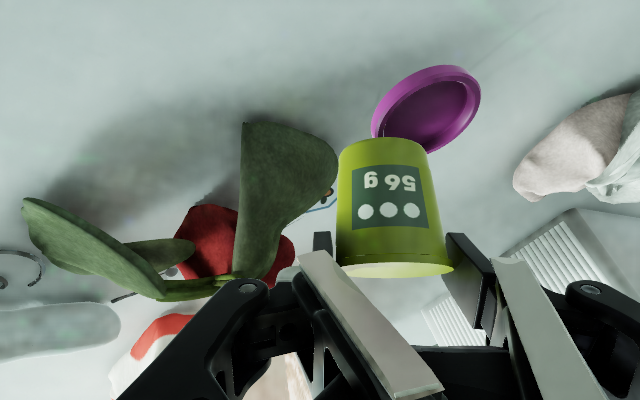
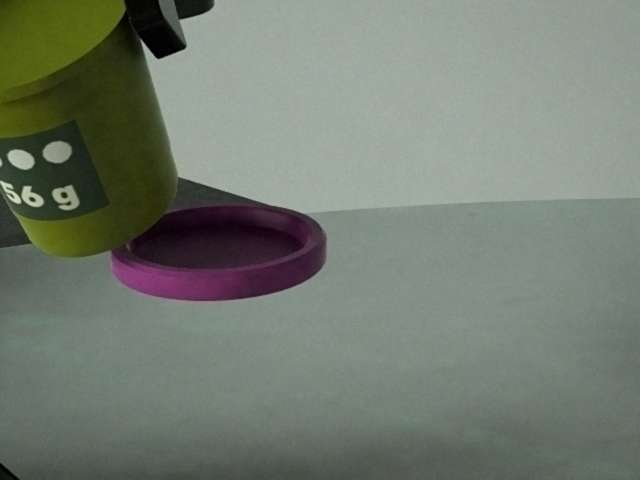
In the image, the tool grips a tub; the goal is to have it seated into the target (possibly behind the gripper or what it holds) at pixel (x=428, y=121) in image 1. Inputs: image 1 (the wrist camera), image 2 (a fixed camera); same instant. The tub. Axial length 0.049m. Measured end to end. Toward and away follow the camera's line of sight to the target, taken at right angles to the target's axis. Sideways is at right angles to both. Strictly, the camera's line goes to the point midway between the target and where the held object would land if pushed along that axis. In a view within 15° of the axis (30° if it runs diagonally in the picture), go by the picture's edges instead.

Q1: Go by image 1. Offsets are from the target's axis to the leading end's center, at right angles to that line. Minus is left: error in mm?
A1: -24.4 mm
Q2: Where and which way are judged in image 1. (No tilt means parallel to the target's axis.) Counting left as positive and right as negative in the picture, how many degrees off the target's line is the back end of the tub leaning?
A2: 22.6°
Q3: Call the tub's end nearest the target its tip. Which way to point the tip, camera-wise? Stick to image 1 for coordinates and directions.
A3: Away from the camera.
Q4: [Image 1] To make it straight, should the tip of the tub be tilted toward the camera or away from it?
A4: The tip should be tilted 8.2° away from the camera.
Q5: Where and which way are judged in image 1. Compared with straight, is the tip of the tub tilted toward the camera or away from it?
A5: The tip is tilted 8.2° toward the camera.
